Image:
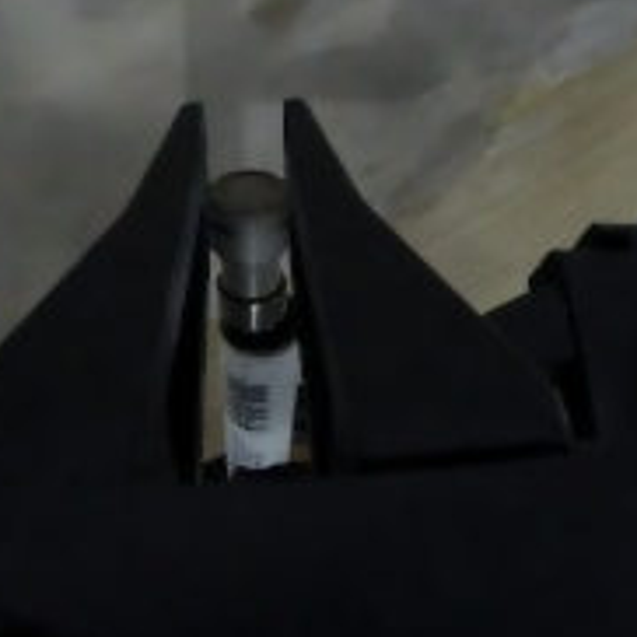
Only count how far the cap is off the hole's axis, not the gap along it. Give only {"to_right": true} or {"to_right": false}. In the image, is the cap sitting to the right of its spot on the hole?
{"to_right": false}
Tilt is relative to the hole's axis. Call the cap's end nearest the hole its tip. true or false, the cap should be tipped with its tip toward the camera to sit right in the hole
false
